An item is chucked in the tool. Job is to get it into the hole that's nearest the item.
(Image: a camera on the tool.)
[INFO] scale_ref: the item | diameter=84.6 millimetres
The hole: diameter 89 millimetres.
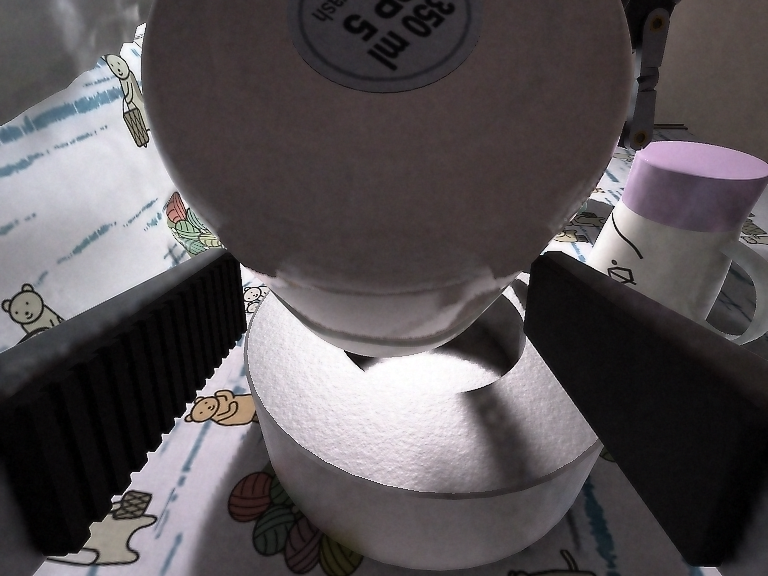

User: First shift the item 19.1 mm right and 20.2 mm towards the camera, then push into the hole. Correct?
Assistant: No. That move goes the wrong way. Tilt the item's rear end 2° left and 38° away from the camera, pivoting on its bottom. Shift the item 19.1 mm right and 20.2 mm away from the camera. Then push it straight in.

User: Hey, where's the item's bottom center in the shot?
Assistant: (386, 241)

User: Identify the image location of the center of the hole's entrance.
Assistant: (429, 319)

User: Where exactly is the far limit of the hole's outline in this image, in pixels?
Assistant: (428, 268)

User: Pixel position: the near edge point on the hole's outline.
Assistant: (430, 393)

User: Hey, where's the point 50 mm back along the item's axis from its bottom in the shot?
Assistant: (386, 164)

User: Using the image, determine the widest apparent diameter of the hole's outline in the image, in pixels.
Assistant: 191 px

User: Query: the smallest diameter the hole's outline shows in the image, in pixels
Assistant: 124 px

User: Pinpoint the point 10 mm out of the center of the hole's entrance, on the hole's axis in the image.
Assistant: (430, 303)

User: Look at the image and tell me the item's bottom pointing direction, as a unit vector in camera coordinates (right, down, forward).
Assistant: [0.01, 0.28, 0.96]

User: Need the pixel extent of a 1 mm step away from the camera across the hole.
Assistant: 1.4

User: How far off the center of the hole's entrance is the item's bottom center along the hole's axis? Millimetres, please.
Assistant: 53.3 mm

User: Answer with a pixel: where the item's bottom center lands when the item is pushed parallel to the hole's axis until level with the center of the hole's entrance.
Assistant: (386, 347)

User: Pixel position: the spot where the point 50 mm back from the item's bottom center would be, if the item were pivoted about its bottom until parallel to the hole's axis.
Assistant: (387, 92)
